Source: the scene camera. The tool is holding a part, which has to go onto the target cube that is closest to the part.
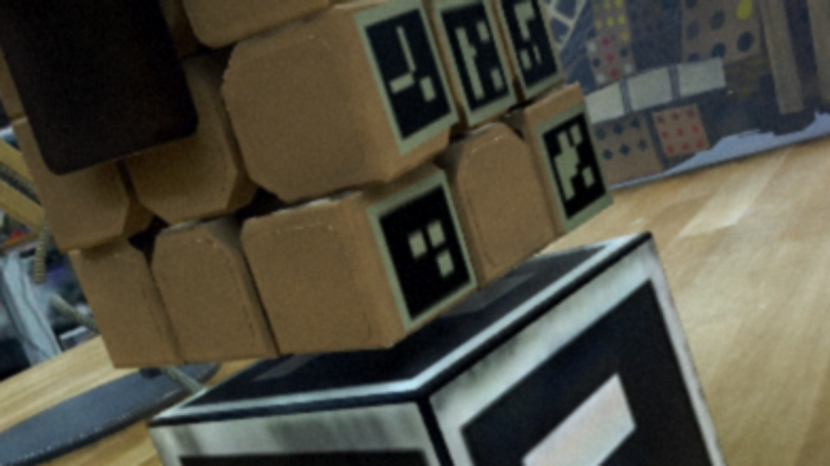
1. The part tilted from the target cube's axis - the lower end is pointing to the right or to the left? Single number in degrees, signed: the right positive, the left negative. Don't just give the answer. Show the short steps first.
Lower end at (368, 288)
30 mm back along its center line: (303, 92)
If it were straight, that would be at (294, 96)
The difference has a component of 9.8 px to the right
At about 6.97 px/mm, that's 9.8 / 6.97 = 1.4 mm
Its back end leans asin(1.4 / 30) = 3° that way, so its lower end points to the left
=> -3

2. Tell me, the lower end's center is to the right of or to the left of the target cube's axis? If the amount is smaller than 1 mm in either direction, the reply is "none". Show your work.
Lower end at (368, 288), target cube at (397, 325)
Gap along the axis ≈ 5.9 mm
Pushed straight on, it lands at (382, 324)
Its miss has a component of 13.5 px to the left
Scale that way ≈ 6.75 px/mm
Offset = 13.5 / 6.75 = 2.0 mm
=> Left

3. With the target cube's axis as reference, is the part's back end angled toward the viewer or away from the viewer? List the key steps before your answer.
If it were straight, the part would be seen about 82° from end-on
It's seen about 79° from end-on
Its back end leans 82 - 79 = 3° toward the viewer, so its lower end points away from the viewer
=> Toward

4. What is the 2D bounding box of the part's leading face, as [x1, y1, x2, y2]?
[110, 205, 620, 374]

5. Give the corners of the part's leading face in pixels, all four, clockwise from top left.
(110, 374), (355, 251), (620, 205), (390, 356)

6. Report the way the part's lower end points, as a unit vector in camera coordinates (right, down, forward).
[0.30, 0.93, 0.22]

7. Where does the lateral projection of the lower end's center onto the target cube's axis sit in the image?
(382, 288)
